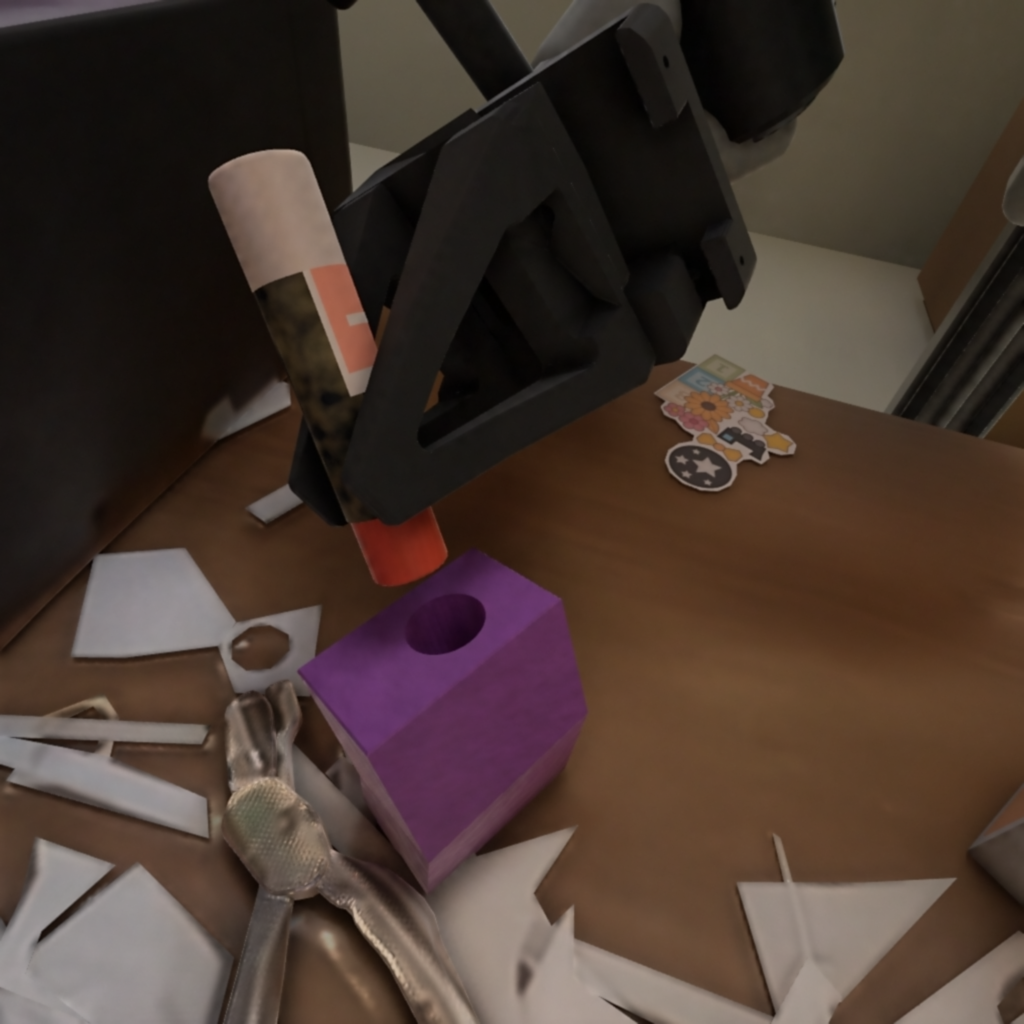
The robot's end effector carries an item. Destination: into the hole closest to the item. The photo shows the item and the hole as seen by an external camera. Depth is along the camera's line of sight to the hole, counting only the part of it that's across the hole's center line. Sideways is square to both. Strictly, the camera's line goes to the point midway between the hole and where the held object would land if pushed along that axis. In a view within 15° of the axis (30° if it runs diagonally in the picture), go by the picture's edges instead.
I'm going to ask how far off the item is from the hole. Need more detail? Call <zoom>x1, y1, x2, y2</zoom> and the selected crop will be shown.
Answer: <zoom>130, 260, 690, 820</zoom>
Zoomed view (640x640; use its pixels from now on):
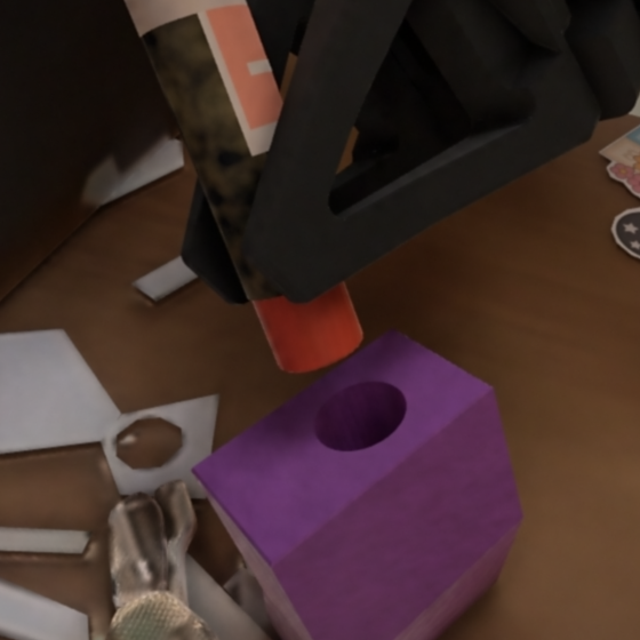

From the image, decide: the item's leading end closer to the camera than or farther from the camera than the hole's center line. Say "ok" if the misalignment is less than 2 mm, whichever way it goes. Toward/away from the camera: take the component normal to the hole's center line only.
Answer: farther

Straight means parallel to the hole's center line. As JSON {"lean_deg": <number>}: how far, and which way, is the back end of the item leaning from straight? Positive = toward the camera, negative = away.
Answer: {"lean_deg": -18}

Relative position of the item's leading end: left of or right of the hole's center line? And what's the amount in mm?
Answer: left, 2 mm
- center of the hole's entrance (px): (360, 414)
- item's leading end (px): (322, 353)
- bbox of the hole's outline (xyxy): [314, 381, 406, 451]
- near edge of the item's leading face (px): (327, 367)
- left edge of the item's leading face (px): (280, 369)
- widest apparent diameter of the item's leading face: 90 px
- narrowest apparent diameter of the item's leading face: 28 px
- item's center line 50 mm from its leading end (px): (222, 93)
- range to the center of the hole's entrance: 14.5 cm
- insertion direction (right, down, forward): [0.21, 0.80, 0.56]
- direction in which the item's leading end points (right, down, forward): [0.30, 0.91, 0.28]

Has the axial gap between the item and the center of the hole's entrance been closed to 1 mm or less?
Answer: no
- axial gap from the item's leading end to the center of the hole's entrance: 14 mm
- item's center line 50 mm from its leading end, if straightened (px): (223, 105)
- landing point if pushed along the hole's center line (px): (343, 405)
